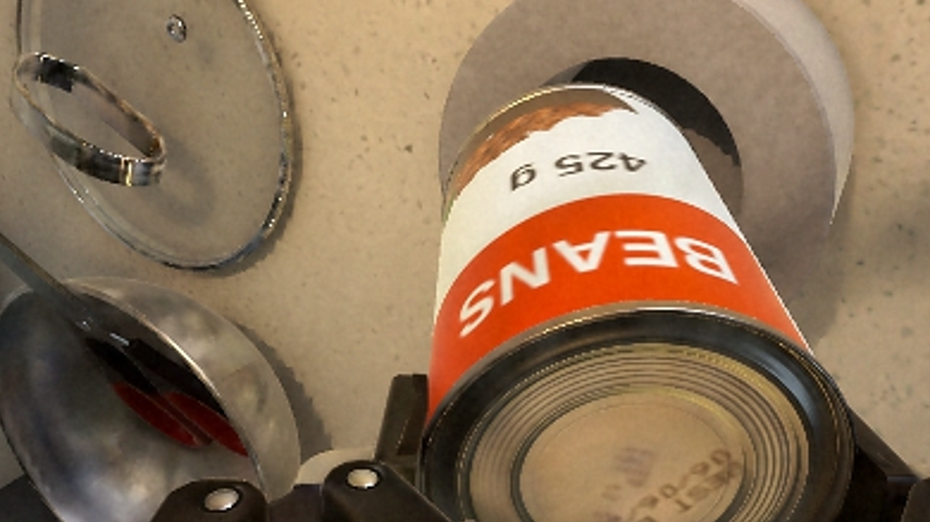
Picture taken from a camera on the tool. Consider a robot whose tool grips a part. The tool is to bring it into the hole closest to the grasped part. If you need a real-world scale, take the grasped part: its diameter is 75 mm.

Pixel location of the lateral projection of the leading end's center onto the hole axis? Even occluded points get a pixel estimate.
(590,208)
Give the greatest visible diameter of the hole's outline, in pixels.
249
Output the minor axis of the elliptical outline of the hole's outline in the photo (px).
233
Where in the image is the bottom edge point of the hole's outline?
(607,299)
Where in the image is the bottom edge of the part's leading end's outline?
(566,321)
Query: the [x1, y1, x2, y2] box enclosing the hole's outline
[503, 58, 743, 301]
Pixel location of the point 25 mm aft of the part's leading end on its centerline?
(581,253)
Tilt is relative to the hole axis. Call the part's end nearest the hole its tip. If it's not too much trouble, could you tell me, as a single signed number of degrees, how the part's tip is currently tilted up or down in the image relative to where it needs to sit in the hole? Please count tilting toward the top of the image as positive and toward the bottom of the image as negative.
+6°
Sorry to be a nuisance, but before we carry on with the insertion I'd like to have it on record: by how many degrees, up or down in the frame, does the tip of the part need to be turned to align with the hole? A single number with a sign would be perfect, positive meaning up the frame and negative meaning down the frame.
-6°
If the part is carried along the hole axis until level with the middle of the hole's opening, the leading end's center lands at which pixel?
(598,191)
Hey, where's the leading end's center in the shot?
(572,212)
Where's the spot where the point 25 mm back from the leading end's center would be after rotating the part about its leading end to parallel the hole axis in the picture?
(538,241)
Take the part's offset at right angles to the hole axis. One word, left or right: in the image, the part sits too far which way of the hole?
left
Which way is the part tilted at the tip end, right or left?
Left
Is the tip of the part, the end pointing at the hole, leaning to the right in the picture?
No
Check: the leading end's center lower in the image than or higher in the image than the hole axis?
Lower
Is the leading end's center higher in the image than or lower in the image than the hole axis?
Lower
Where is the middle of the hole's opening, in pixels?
(615,187)
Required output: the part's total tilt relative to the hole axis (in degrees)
27
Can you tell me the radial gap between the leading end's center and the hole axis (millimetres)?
5.8
